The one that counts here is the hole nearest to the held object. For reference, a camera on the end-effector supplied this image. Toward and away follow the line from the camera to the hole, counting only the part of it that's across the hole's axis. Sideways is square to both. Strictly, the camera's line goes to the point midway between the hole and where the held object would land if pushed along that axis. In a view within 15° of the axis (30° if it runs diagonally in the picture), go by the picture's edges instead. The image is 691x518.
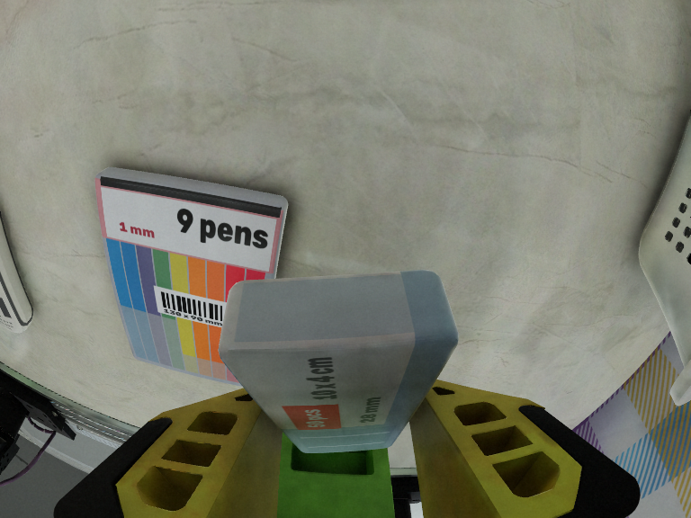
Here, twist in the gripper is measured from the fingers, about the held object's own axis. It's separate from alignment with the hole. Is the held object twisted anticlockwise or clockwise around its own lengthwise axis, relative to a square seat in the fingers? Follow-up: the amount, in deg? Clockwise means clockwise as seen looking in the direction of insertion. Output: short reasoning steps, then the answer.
Across its leading end, its midline runs from (303, 438) to (387, 433)
Square in the fingers, that would run from (303, 437) to (387, 434)
So it's rolled about 2° anticlockwise
Answer: 2° anticlockwise
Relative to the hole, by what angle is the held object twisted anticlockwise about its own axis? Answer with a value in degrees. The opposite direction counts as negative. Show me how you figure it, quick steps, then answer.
Across its leading end, its midline runs from (303, 438) to (387, 433)
Matched to the hole, that would run from (303, 436) to (387, 435)
So it's rolled about 4° anticlockwise
Answer: 4
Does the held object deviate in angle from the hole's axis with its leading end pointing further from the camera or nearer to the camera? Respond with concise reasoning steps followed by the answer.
Leading end at (345, 436)
50 mm back along its center line: (343, 404)
If it were straight, that would be at (384, 372)
The difference has a component of 42.2 px nearer to the camera
At about 2.63 px/mm, that's 42.2 / 2.63 = 16.0 mm
Its tail end leans asin(16.0 / 50) = 19° that way, so its leading end points further from the camera
Answer: Further
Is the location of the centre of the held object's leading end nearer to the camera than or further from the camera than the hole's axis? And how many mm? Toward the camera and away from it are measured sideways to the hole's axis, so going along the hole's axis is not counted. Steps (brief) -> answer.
Leading end at (345, 436), hole at (333, 458)
Gap along the axis ≈ 24.8 mm
Pushed straight in, it lands at (333, 455)
Its miss has a component of 2.2 px further from the camera
Scale that way ≈ 1.79 px/mm
Offset = 2.2 / 1.79 = 1.2 mm
Answer: 1.2 mm further
